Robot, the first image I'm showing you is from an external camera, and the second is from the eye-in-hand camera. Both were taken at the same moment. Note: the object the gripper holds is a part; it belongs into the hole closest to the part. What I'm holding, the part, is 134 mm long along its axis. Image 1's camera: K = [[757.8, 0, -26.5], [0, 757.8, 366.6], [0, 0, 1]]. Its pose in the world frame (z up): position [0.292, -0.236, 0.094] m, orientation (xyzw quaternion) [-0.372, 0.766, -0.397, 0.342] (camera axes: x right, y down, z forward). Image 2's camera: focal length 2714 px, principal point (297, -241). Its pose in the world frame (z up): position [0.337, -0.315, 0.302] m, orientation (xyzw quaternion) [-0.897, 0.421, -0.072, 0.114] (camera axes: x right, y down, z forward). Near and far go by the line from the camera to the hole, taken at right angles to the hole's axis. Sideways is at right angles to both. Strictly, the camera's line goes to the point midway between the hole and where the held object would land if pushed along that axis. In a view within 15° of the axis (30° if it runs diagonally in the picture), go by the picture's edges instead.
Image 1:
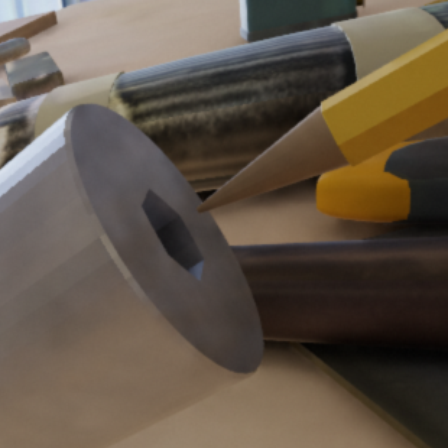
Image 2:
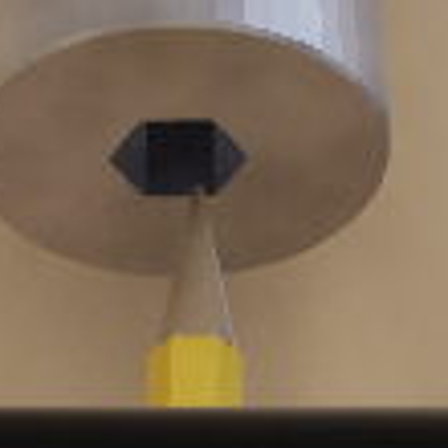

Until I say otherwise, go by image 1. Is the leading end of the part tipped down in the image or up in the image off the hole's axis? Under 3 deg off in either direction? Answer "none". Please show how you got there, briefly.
Leading end at (198, 210)
20 mm back along its center line: (375, 113)
If it were straight, that would be at (366, 98)
The difference has a component of 17.2 px down in the image
At about 9.82 px/mm, that's 17.2 / 9.82 = 1.8 mm
Its back end leans asin(1.8 / 20) = 5° that way, so its leading end points up in the image
Answer: up

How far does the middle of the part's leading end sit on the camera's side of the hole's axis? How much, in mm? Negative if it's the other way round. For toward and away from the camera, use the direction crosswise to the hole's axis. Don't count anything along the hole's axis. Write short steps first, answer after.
Image 1: leading end at (198, 210), hole at (174, 233)
Image 2: leading end at (197, 187), hole at (178, 158)
Let g be the gap along the axis, d the offset away from image 1's camera, and s the offset downward in image 1
s ≈ -0.7 mm
In image 1 it looks 3.7 mm out along the axis: 0.96 g + 0.3 d = 3.7
In image 2 it looks 1.7 mm across the axis (right is positive): 0.97 d - 0.22 s = 1.7
Solving: g = 3.4 mm, d = 1.6 mm
Answer: -1.6
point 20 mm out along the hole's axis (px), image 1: (337, 126)
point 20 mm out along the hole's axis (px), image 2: (177, 355)
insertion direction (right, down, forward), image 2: [-0.02, -0.71, 0.70]
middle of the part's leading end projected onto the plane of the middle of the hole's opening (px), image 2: (197, 156)
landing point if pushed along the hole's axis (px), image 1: (174, 226)

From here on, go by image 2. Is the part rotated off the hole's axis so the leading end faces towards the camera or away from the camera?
towards

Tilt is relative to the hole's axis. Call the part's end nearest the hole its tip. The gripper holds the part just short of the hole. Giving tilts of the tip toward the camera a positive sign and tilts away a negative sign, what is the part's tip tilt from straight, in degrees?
+5°

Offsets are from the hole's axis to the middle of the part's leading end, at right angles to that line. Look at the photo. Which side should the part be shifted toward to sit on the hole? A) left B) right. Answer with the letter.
A

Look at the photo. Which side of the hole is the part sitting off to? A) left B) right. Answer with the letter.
B
